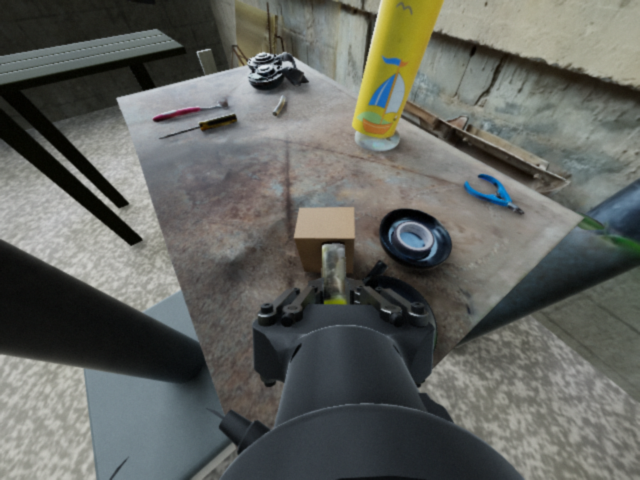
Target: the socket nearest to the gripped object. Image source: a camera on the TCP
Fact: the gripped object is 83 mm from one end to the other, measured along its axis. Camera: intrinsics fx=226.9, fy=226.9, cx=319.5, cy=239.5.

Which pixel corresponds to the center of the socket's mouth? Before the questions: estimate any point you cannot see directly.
[333, 245]
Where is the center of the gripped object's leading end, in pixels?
[333, 245]
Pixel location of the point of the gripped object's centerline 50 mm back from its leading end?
[334, 290]
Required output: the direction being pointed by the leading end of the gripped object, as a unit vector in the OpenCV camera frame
[0.00, -0.85, 0.52]
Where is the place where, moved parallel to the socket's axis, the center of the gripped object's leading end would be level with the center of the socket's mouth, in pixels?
[333, 242]
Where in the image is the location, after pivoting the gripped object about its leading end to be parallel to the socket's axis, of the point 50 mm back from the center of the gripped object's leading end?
[330, 288]
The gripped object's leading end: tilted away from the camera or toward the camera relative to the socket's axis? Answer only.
toward
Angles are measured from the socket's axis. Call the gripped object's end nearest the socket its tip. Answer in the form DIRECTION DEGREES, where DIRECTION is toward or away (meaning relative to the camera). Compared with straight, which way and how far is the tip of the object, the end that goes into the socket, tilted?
toward 5
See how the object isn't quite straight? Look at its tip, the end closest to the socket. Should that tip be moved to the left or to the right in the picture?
Right
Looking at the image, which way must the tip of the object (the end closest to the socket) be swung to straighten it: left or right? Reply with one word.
right
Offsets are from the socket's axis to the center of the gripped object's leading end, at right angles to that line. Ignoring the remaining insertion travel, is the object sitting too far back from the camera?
No.
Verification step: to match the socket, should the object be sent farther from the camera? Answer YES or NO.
YES
